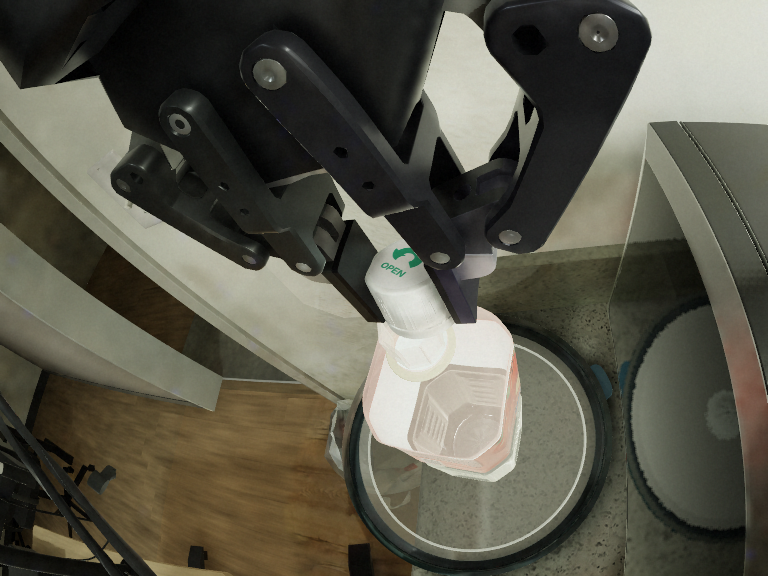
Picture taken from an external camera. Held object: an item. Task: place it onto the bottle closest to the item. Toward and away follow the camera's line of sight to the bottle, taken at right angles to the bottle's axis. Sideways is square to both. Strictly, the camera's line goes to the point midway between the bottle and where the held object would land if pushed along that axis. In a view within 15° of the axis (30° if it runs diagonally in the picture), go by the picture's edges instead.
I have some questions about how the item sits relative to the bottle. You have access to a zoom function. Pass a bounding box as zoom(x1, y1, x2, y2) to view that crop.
zoom(330, 230, 500, 400)
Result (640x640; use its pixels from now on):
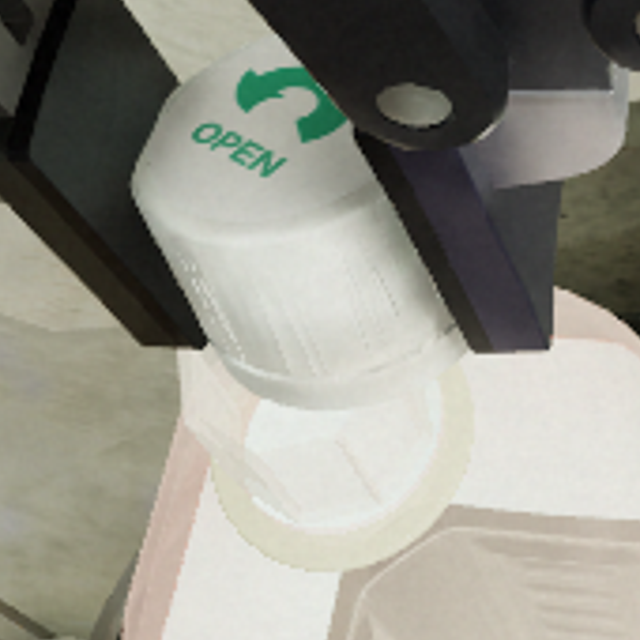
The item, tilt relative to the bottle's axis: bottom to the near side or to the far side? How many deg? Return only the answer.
Near side, 12°
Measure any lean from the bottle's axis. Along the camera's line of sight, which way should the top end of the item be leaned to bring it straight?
Toward the camera
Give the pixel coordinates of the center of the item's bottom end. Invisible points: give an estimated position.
(360, 289)
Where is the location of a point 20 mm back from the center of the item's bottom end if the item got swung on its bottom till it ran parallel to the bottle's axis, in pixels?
(304, 179)
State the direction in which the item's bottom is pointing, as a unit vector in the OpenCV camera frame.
[0.34, 0.70, 0.63]
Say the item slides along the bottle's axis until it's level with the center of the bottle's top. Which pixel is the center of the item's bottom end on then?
(376, 321)
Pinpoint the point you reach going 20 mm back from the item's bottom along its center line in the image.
(302, 144)
